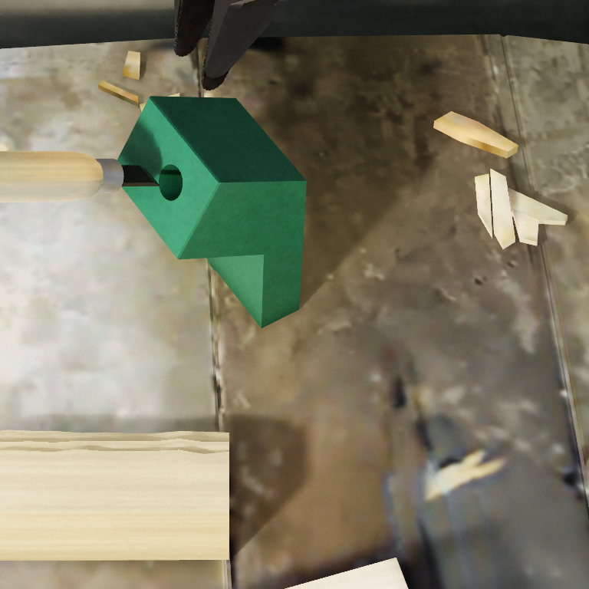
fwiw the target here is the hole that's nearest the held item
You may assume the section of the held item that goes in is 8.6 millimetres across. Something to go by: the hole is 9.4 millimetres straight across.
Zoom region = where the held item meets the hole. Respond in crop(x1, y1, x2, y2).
crop(70, 100, 220, 250)
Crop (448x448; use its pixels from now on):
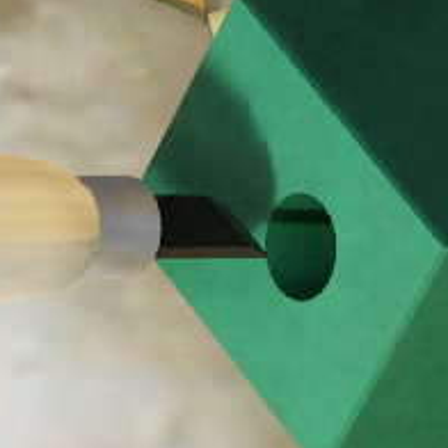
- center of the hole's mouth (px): [300, 247]
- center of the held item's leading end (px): [250, 229]
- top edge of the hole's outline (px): [299, 192]
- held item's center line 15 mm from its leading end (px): [117, 230]
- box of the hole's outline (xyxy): [265, 193, 336, 301]
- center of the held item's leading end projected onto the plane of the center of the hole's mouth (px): [284, 228]
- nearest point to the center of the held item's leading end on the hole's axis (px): [266, 247]
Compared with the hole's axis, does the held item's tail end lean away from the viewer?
no
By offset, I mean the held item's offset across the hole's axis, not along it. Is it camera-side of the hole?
No.
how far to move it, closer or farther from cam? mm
closer, 2.0 mm
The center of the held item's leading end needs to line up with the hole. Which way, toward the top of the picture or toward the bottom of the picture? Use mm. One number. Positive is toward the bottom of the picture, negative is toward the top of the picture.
1.6
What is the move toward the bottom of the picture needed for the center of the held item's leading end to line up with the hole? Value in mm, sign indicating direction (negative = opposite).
1.6
